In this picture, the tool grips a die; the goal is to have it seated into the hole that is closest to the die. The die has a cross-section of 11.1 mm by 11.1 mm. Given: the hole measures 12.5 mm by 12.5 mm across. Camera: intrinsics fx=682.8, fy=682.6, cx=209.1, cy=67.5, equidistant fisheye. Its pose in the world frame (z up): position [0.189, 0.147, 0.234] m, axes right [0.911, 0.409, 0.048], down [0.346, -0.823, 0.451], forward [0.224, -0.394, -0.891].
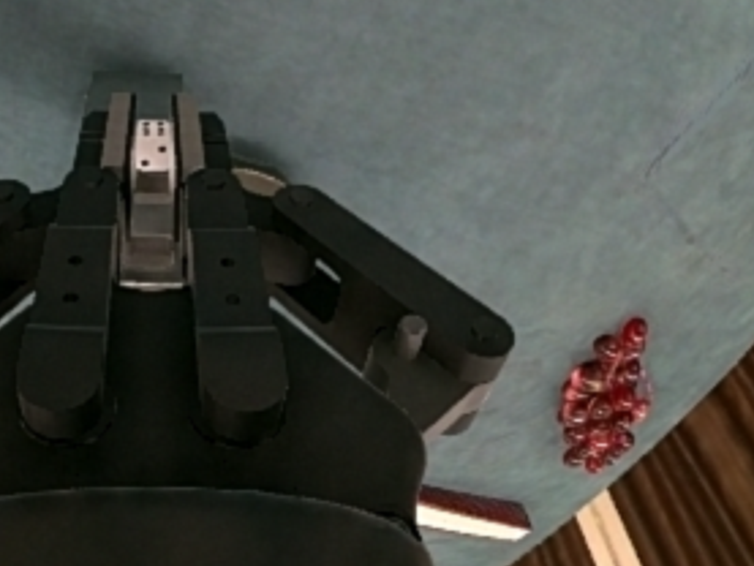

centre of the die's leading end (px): [153, 161]
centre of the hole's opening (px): [150, 188]
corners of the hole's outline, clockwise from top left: [130, 174], [171, 176], [172, 201], [128, 200]
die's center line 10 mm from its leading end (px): [153, 131]
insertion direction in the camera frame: [-0.07, 0.89, 0.45]
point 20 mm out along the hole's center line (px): [152, 130]
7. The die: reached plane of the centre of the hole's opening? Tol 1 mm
no
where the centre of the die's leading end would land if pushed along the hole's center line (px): [152, 193]
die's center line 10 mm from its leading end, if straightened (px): [153, 131]
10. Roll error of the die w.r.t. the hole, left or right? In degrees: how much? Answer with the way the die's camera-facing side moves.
Unclear from this view: probably between 14° left and 14° right. A closer look or another angle would help.
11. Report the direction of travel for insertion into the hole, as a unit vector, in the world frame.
[0.35, -0.94, 0.00]
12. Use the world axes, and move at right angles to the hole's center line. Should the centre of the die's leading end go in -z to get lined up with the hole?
yes
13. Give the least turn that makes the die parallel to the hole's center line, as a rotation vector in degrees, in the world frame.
[1, 0, -1]
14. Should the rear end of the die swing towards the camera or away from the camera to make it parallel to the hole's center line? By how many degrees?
towards, 1°
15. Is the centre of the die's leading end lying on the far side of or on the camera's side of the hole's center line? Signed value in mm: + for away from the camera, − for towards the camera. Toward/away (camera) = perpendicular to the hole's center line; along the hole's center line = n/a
-2.5
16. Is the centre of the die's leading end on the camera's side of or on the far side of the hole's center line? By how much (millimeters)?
camera's side, 2.5 mm
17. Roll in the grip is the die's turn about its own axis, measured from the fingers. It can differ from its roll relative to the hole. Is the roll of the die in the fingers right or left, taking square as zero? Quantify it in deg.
Hard to tell from this view: probably between 15° left and 13° right. A closer look or another angle would help.
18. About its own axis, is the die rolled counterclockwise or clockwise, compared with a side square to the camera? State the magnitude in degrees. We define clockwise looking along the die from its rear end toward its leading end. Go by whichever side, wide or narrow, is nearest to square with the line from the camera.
Hard to tell from this view: probably between 6° clockwise and 22° counterclockwise. A closer look or another angle would help.
